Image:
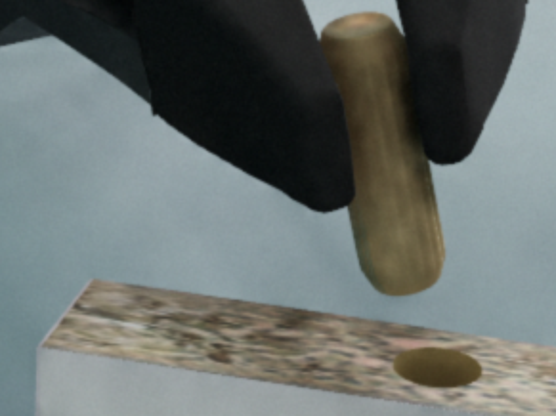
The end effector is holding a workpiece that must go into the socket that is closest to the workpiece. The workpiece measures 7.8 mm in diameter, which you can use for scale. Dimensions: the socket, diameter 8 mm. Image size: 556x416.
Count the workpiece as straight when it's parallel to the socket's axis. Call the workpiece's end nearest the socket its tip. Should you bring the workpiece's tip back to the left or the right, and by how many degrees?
The left, 15°
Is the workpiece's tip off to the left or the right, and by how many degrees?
The right, 15°
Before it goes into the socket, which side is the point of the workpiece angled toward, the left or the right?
It's angled toward the right.
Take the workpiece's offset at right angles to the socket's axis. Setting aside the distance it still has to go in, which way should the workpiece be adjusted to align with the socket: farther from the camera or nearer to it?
Nearer
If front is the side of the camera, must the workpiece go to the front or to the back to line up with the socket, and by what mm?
To the front, 1.0 mm.
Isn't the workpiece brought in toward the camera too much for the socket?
No
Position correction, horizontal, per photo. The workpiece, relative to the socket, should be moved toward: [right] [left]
Right
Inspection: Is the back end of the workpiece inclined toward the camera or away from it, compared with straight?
The back end is inclined 3° toward the camera.
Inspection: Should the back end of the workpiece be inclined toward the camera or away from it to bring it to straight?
The back end should be inclined 3° away from the camera.
